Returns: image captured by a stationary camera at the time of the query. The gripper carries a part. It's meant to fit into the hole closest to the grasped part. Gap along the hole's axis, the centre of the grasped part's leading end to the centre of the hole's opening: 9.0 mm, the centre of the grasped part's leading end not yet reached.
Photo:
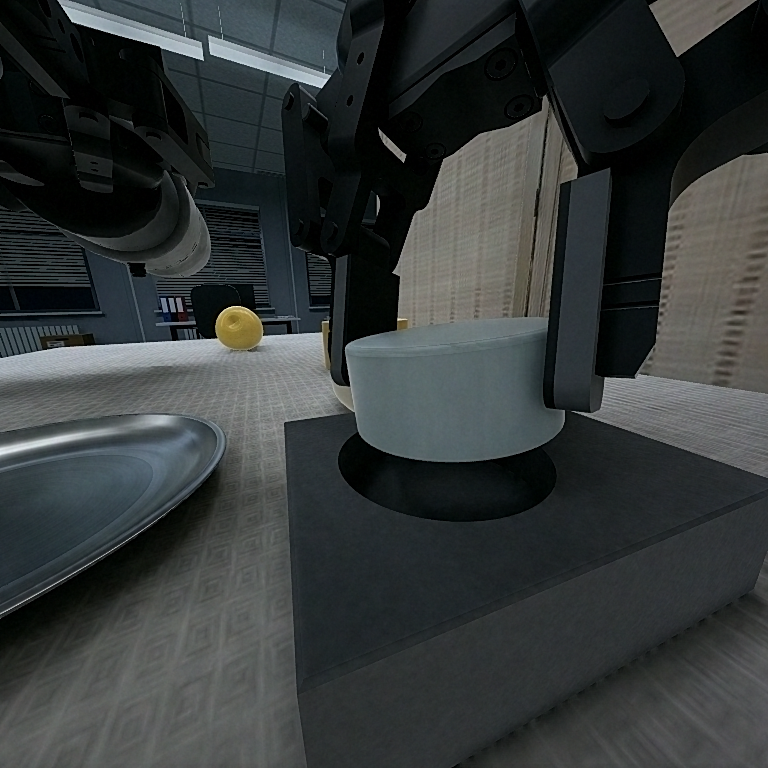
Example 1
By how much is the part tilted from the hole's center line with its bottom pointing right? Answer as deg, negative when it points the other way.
6

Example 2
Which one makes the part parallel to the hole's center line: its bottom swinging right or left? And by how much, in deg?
left, 6°

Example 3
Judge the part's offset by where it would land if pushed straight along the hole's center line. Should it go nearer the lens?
Yes

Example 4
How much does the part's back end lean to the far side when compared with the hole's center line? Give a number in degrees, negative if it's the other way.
-1

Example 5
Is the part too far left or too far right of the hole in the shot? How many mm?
Right, 3.0 mm
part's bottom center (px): [452, 413]
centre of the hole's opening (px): [440, 450]
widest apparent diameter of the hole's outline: 219 px
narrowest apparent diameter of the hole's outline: 105 px
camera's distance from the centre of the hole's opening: 8.1 cm
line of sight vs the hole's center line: 63°
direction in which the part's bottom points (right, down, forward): [0.13, 0.96, 0.25]
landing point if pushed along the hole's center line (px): [451, 443]
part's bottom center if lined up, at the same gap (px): [440, 418]
